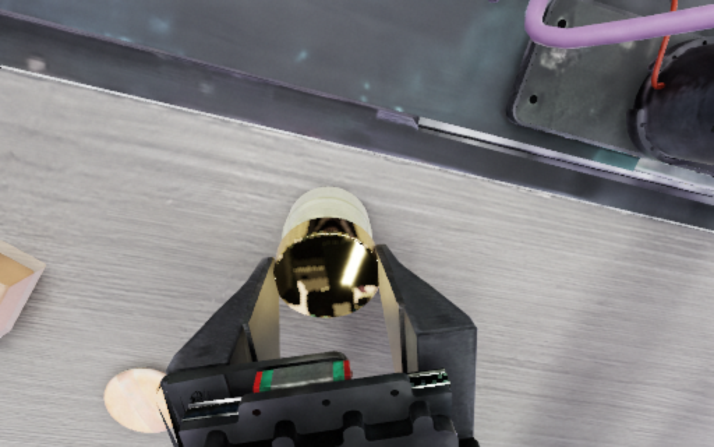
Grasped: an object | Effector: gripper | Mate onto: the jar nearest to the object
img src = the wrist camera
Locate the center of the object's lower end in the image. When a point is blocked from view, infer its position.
(327, 260)
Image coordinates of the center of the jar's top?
(326, 250)
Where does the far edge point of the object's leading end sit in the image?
(324, 299)
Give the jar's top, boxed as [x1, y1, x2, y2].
[283, 209, 369, 288]
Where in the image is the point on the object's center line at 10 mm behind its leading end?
(327, 272)
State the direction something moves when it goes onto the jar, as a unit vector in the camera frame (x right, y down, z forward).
[-0.05, -0.32, 0.94]
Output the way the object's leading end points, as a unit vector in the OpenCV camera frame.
[-0.08, -0.50, 0.86]
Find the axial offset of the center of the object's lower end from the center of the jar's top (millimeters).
7
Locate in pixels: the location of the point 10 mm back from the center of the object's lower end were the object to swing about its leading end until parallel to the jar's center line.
(327, 269)
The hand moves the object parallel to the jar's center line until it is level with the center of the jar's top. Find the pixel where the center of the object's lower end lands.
(327, 256)
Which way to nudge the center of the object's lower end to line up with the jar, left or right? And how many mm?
1 mm left
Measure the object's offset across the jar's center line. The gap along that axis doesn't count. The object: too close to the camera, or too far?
Too far
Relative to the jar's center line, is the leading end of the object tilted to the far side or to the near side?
near side
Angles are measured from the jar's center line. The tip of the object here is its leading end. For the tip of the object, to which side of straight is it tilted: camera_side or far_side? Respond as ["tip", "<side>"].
["tip", "camera_side"]
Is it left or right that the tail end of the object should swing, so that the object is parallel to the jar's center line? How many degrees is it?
3.0 deg left
